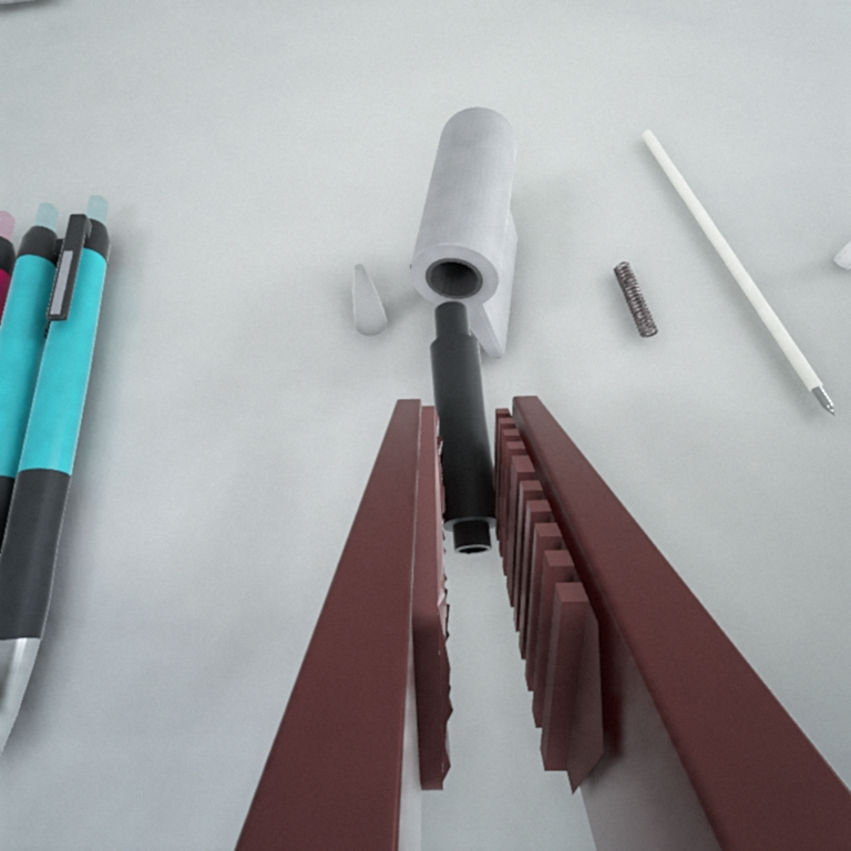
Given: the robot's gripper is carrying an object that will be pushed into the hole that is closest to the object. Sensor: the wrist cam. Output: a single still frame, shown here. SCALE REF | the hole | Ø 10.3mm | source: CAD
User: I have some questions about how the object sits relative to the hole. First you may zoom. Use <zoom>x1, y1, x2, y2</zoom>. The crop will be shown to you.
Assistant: <zoom>350, 250, 590, 490</zoom>
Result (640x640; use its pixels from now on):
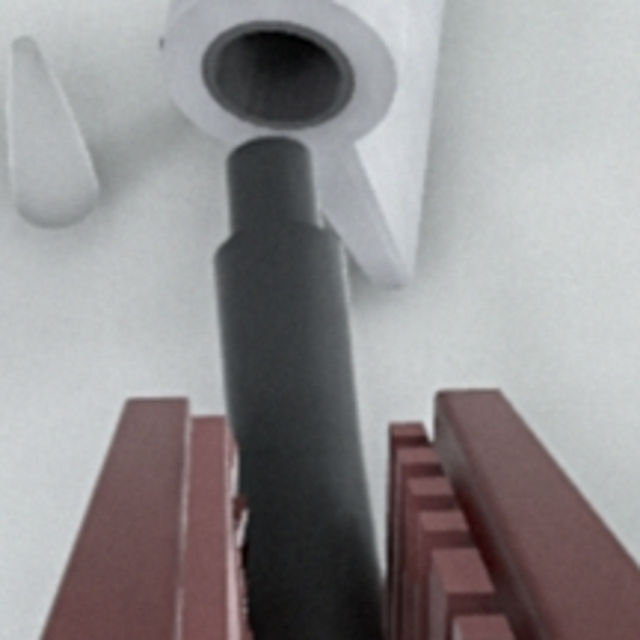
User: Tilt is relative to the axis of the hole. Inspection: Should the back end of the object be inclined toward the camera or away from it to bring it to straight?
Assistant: The back end should be inclined 3° away from the camera.
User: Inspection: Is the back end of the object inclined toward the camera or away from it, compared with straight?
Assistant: The back end is inclined 3° toward the camera.
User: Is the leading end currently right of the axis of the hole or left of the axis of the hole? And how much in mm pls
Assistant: 1 mm right
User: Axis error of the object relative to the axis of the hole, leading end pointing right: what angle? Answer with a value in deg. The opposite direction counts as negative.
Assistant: -12
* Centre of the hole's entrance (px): [277, 78]
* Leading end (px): [268, 166]
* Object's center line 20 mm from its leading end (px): [290, 392]
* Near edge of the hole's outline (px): [285, 30]
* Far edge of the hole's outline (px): [269, 121]
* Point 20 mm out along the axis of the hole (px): [239, 291]
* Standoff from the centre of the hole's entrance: 8 mm
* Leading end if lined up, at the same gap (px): [262, 162]
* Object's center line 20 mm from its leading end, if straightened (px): [228, 395]
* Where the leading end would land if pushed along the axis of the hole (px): [283, 82]
